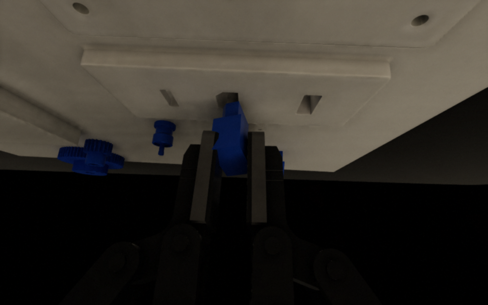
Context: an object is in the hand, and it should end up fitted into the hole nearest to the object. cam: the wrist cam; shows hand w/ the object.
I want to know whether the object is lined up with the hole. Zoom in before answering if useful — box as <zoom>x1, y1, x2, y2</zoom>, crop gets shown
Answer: <zoom>170, 60, 310, 200</zoom>
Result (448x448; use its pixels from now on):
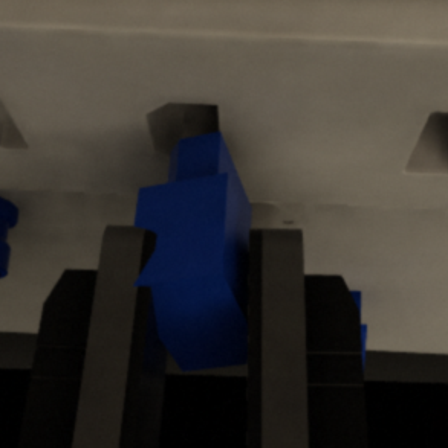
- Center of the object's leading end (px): [210, 176]
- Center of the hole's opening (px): [184, 136]
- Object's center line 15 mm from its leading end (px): [205, 257]
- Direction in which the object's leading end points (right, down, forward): [0.03, -0.82, 0.57]
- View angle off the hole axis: 63°
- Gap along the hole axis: 5.5 mm
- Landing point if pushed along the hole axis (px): [213, 142]
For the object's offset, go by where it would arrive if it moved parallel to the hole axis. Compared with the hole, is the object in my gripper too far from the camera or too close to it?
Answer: It's too far from the camera.
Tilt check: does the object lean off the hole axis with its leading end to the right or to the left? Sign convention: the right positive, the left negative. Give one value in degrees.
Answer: 0
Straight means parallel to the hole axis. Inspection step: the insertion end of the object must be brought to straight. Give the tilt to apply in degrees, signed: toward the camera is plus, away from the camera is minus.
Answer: 20°
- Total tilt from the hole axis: 20°
